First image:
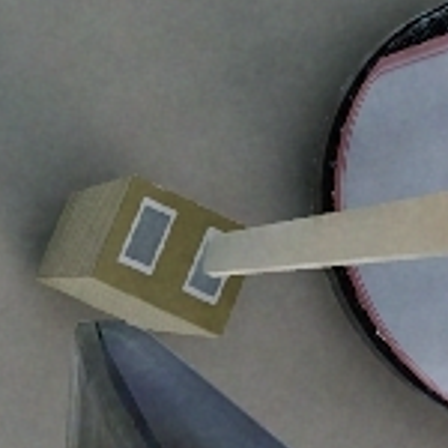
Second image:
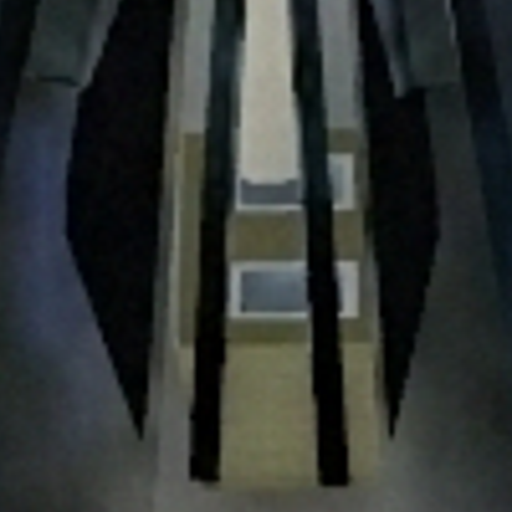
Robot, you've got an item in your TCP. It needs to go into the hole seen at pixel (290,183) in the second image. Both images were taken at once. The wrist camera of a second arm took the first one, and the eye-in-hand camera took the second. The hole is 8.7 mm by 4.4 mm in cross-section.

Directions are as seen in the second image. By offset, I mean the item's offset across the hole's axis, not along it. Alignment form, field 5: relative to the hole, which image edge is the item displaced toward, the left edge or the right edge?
Left edge
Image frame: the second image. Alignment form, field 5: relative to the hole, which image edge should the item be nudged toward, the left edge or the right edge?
Right edge
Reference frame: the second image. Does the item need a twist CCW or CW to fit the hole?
It needs an 8° twist CW.
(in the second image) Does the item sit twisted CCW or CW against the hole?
It sits twisted 8° CCW.
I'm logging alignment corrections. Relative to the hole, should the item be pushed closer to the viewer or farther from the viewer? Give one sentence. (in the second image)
It should be pushed farther from the viewer.
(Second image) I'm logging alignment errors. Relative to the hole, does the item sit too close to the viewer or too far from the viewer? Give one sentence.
It sits too close to the viewer.
